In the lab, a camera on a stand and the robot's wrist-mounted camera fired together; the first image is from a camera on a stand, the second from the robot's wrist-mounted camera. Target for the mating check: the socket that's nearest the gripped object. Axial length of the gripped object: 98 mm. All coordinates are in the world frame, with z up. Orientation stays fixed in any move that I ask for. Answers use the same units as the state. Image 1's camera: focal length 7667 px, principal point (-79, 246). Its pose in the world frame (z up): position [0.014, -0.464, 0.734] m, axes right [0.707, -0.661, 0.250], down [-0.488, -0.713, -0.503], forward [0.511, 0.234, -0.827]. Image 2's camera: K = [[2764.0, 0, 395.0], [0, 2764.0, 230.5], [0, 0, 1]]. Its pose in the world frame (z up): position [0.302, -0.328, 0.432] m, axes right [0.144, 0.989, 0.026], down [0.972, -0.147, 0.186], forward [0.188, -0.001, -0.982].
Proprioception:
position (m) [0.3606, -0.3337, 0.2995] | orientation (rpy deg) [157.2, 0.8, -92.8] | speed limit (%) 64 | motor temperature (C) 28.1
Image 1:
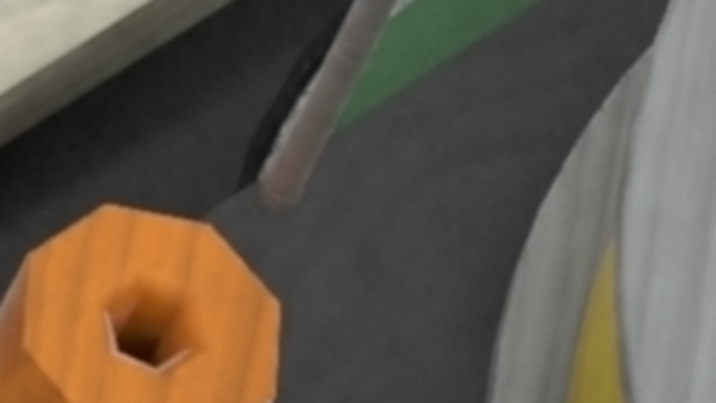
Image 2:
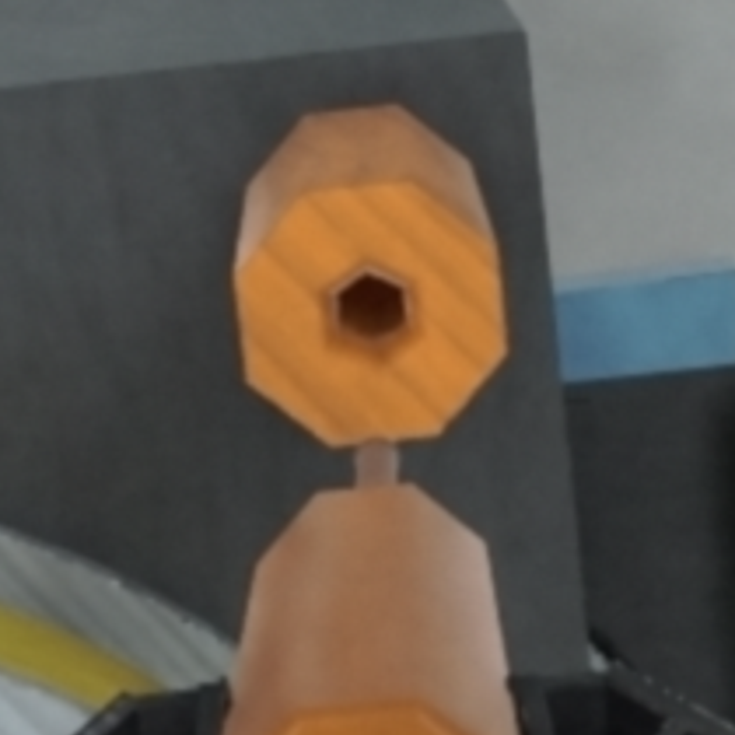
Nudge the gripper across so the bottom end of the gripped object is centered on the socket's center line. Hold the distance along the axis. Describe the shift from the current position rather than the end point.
[-0.0081, 0.0010, 0.0000]
